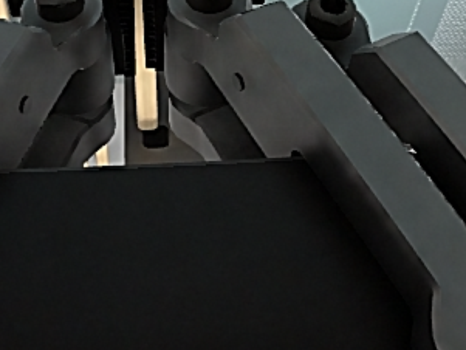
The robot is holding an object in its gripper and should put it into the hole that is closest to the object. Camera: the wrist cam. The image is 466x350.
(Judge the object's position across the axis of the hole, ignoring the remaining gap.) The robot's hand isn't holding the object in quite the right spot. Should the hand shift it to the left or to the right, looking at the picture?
It should shift it to the right.
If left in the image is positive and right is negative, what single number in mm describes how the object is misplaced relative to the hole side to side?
+2.2 mm
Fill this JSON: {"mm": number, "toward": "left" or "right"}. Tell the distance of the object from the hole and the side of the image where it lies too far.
{"mm": 2.2, "toward": "left"}
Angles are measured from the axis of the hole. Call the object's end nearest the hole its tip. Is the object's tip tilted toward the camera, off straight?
Yes.
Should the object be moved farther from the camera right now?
No
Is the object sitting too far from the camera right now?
Yes
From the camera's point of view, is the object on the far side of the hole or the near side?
The far side
